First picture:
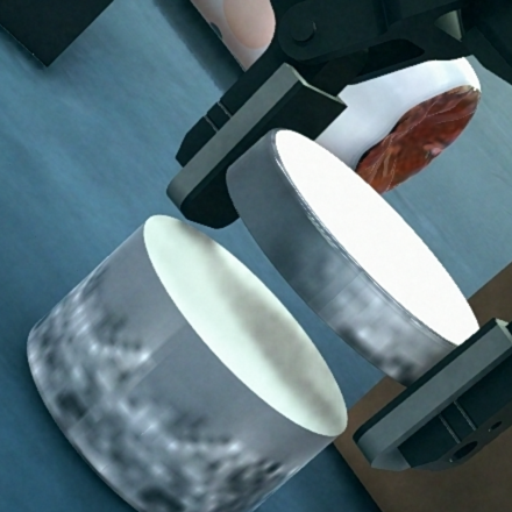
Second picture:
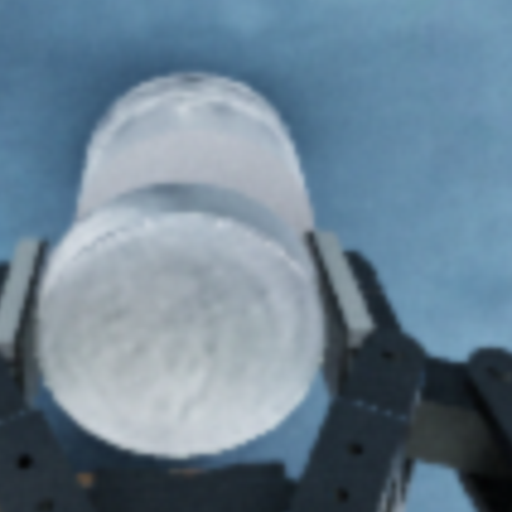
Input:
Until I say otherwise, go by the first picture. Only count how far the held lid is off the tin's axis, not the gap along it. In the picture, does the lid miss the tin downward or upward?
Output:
It misses downward in the picture.
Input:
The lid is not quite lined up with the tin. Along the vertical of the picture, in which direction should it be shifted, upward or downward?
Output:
Upward
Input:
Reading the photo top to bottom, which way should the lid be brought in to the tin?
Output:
Toward the top
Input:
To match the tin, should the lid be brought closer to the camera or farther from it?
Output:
Closer
